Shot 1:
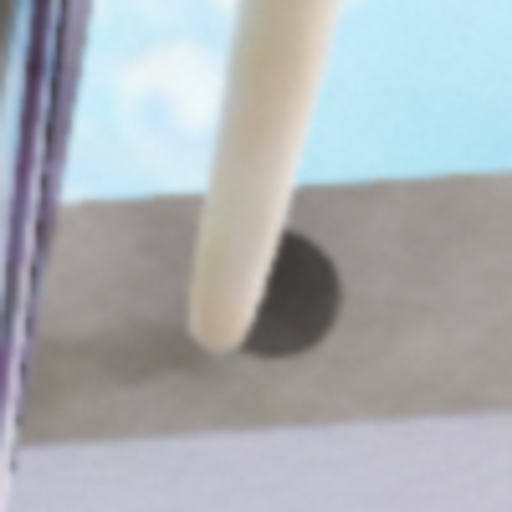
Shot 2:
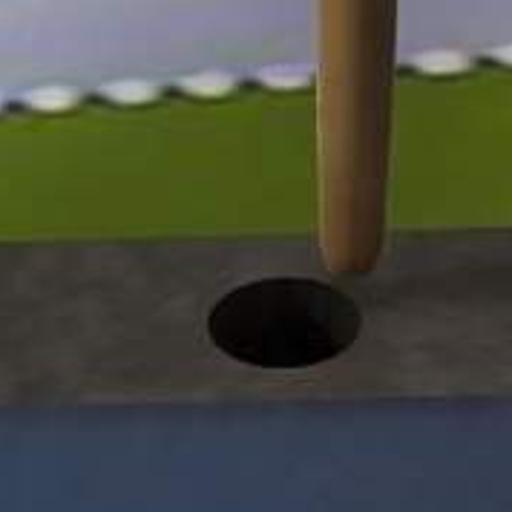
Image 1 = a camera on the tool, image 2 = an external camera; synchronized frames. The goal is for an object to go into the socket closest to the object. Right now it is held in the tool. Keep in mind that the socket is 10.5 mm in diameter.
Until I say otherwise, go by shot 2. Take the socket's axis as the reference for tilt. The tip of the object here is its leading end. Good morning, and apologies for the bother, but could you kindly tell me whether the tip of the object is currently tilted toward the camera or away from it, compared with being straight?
Toward
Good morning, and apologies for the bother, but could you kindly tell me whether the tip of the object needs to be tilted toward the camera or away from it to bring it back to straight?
Away
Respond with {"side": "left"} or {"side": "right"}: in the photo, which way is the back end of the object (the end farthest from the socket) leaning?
{"side": "right"}
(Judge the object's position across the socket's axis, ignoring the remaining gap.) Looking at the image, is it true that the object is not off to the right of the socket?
No
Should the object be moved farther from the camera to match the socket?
No
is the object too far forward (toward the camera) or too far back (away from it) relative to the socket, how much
too far back, 3 mm
